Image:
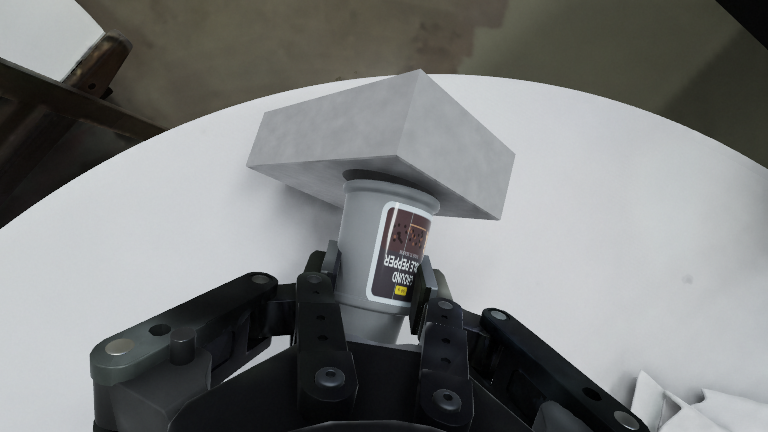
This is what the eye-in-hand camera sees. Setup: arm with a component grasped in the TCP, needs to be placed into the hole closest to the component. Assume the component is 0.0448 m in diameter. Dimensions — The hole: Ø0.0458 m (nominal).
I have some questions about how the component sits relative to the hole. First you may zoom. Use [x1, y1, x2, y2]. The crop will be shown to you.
[250, 90, 530, 370]
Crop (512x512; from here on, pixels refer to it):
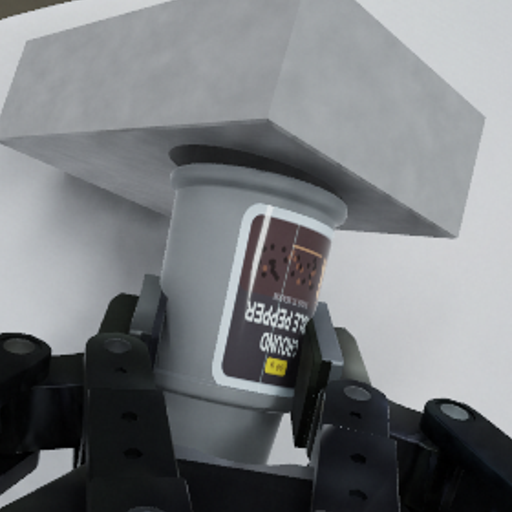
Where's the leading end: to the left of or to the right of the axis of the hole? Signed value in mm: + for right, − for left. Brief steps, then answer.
Leading end at (259, 189), hole at (254, 179)
Gap along the axis ≈ 3.3 mm
Pushed straight in, it lands at (263, 177)
Its miss has a component of 8.1 px right
Scale that way ≈ 3.94 px/mm
Offset = 8.1 / 3.94 = 2.1 mm
Final answer: 2.1
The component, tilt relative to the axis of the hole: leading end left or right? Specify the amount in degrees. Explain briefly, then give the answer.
Leading end at (259, 189)
50 mm back along its center line: (215, 389)
If it were straight, that would be at (204, 386)
The difference has a component of 11.4 px right
At about 4.18 px/mm, that's 11.4 / 4.18 = 2.7 mm
Its rear end leans asin(2.7 / 50) = 3° that way, so its leading end points left
Final answer: Left, 3°
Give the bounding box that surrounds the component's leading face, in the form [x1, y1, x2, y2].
[173, 161, 348, 214]
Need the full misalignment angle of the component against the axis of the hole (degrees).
3°
